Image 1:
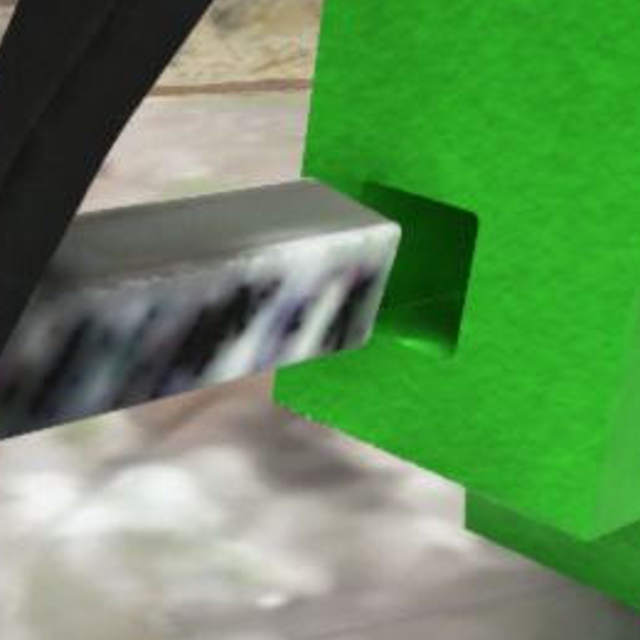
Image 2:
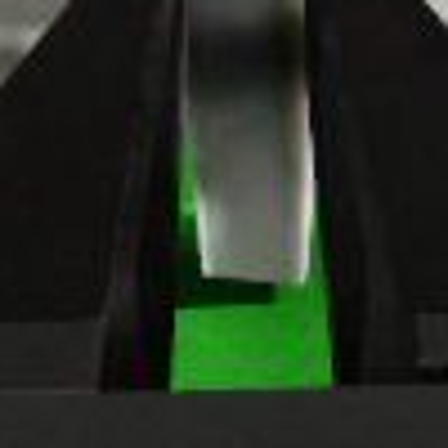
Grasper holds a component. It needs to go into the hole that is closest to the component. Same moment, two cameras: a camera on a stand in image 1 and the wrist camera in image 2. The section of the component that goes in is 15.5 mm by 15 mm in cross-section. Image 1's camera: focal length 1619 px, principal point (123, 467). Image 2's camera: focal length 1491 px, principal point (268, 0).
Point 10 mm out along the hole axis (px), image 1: (350, 282)
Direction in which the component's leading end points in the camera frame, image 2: [0.01, 0.62, 0.79]
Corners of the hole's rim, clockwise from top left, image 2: (163, 204), (273, 199), (280, 303), (164, 309)
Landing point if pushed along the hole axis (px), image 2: (259, 252)
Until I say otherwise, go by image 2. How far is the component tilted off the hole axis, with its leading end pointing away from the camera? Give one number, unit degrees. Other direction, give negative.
-1
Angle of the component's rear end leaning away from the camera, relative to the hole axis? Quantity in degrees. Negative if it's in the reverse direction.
1
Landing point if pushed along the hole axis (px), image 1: (369, 255)
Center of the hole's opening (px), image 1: (408, 270)
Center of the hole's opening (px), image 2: (220, 252)
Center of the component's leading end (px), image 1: (343, 260)
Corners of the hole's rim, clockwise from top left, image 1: (363, 178), (480, 214), (454, 364), (342, 320)
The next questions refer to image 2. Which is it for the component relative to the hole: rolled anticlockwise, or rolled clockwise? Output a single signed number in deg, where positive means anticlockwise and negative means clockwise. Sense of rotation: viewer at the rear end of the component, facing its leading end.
-9
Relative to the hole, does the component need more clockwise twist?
No.
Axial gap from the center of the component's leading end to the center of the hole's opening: 5 mm
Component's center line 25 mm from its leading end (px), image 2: (256, 143)
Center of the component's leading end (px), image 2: (259, 236)
